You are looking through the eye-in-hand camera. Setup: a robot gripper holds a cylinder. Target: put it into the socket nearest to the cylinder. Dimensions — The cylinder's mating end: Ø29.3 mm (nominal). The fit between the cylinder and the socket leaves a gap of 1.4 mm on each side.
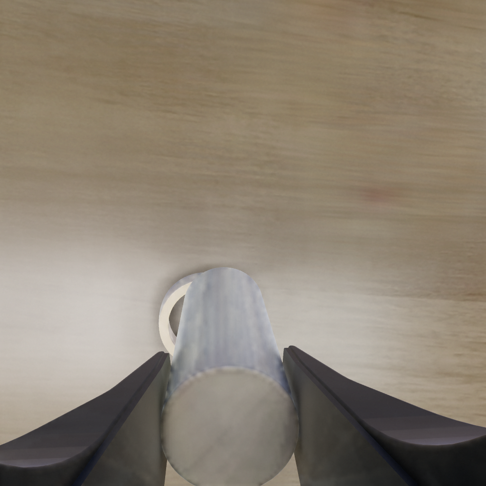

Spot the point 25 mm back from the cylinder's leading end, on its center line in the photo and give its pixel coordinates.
(224, 328)
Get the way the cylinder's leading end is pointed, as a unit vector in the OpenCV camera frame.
[-0.05, -0.19, 0.98]
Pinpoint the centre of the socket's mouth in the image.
(205, 324)
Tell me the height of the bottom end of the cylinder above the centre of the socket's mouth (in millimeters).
35.8
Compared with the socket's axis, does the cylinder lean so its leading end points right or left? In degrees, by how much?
4° right
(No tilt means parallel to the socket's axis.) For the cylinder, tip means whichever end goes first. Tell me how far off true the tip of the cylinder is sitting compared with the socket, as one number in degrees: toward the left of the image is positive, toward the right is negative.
-4°
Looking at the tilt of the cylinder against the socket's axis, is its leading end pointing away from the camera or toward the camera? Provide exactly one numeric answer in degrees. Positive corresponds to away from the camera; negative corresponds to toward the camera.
-1
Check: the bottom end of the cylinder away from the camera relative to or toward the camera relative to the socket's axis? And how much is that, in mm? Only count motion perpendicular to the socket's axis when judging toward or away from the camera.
16.8 mm toward
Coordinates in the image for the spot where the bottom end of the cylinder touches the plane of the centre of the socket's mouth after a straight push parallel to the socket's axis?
(216, 283)
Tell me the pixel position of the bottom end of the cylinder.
(223, 305)
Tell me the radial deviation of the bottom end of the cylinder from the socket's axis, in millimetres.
19.0
